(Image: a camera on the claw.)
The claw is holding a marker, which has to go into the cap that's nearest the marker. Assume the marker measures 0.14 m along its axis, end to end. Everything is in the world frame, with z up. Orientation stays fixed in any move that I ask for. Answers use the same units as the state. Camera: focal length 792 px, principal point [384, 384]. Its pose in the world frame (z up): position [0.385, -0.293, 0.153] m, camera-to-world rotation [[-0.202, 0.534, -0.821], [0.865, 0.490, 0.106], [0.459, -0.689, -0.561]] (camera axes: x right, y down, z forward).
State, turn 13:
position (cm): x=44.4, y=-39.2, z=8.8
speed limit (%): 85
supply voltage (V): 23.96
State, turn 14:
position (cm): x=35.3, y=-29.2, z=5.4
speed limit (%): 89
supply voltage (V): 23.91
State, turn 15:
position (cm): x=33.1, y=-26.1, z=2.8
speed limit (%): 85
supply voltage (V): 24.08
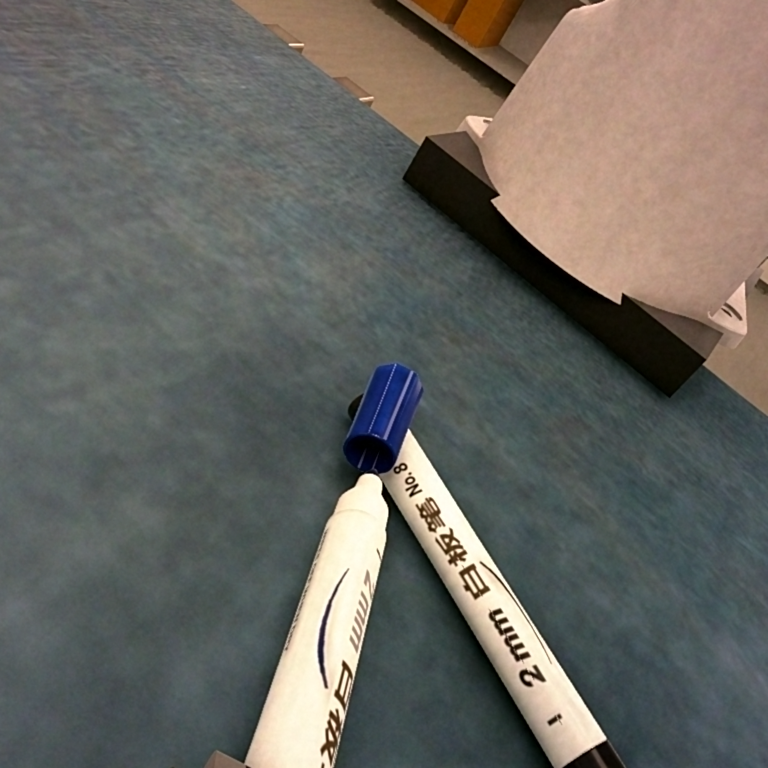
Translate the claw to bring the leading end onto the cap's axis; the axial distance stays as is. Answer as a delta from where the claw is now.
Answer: x=0.0, y=-0.3, z=0.2

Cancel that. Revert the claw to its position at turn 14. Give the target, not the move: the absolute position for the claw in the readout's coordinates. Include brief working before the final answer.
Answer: Now at x=33.1, y=-26.1, z=2.8
Move by x=2.2, y=-3.1, z=2.6
x: 33.1 + 2.2 = 35.3
y: -26.1 - 3.1 = -29.2
z: 2.8 + 2.6 = 5.4
Answer: x=35.3, y=-29.2, z=5.4
